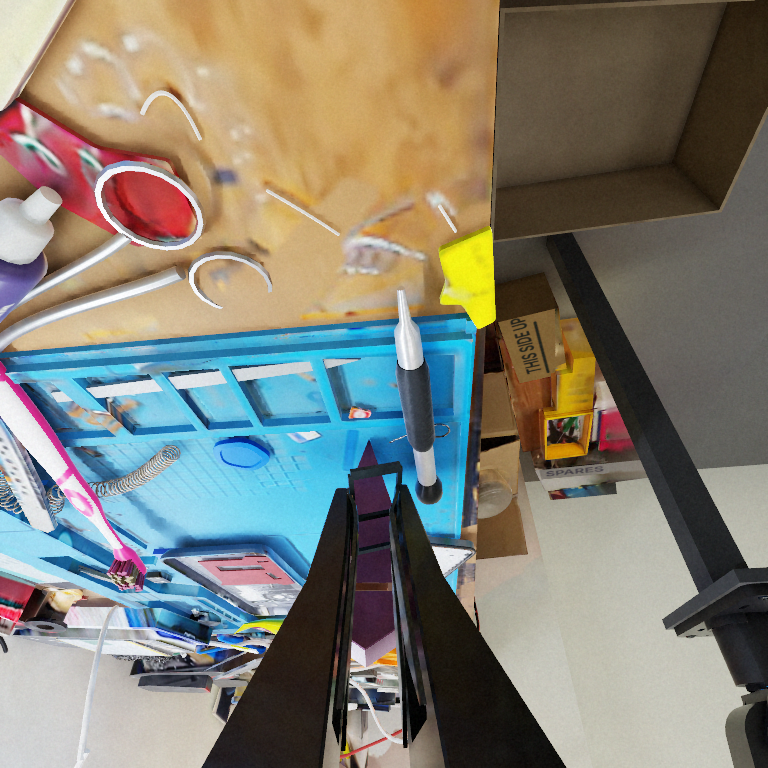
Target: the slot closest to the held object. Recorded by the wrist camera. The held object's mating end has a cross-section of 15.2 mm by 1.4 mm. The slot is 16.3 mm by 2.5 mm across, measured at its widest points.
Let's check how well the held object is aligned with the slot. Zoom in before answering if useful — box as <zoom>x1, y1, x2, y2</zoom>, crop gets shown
<zoom>260, 420, 480, 640</zoom>
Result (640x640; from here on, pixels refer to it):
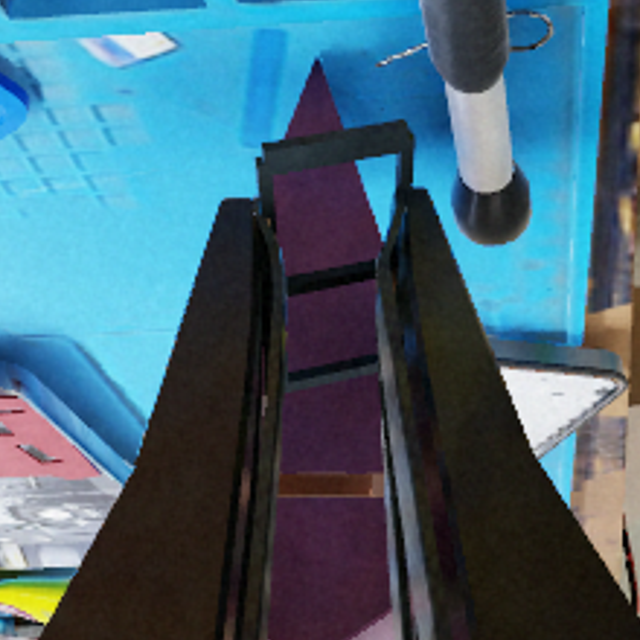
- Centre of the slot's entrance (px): (308, 485)
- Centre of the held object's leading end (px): (338, 376)
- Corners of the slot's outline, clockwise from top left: (244, 474), (372, 474), (372, 495), (243, 495)
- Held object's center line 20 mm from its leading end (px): (338, 236)
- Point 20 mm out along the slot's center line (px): (306, 435)
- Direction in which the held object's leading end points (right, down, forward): [-0.01, 0.89, 0.46]
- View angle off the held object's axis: 42°
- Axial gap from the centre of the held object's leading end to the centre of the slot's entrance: 32 mm
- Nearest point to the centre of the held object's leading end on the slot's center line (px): (305, 399)
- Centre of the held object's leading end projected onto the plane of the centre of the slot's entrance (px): (336, 464)

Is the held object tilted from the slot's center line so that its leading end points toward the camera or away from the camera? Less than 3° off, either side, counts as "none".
Toward

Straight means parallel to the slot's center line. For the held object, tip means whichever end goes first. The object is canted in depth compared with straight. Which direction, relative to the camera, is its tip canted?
Toward the camera

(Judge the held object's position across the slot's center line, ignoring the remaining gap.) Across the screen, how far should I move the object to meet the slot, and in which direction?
4 mm to the left

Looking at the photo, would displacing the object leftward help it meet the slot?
Yes

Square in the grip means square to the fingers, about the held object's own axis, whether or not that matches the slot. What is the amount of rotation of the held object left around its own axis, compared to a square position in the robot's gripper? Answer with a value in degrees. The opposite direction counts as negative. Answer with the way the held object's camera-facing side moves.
-14

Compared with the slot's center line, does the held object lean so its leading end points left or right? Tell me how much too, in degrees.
0°

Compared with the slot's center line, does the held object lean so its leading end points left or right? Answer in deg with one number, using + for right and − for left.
0

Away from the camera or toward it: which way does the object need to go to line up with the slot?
toward

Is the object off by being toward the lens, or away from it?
Away from the lens, 2 mm.

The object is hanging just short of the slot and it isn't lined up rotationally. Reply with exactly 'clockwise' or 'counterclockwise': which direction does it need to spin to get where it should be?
clockwise

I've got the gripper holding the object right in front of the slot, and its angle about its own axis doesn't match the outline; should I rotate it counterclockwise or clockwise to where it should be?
Rotate it 15° clockwise.
